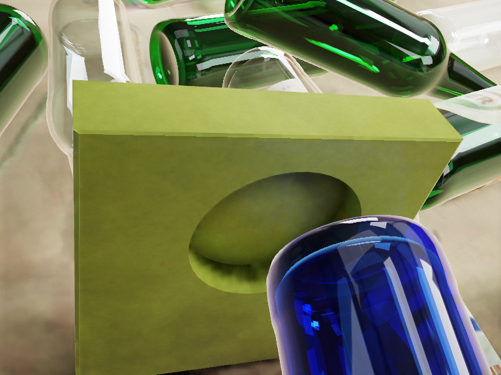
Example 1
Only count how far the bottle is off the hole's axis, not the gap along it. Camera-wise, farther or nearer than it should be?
Farther

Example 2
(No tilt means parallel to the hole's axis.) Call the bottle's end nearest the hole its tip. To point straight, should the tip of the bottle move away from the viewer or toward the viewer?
away

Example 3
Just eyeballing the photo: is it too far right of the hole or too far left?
It's too far right.

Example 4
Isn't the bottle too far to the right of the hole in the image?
Yes

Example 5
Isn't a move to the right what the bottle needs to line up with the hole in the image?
No

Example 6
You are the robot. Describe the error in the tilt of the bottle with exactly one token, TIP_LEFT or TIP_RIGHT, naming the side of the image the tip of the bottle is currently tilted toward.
TIP_RIGHT

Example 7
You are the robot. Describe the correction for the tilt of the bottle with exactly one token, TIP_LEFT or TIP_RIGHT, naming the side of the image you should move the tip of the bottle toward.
TIP_LEFT

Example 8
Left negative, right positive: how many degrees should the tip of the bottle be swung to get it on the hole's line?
-10°
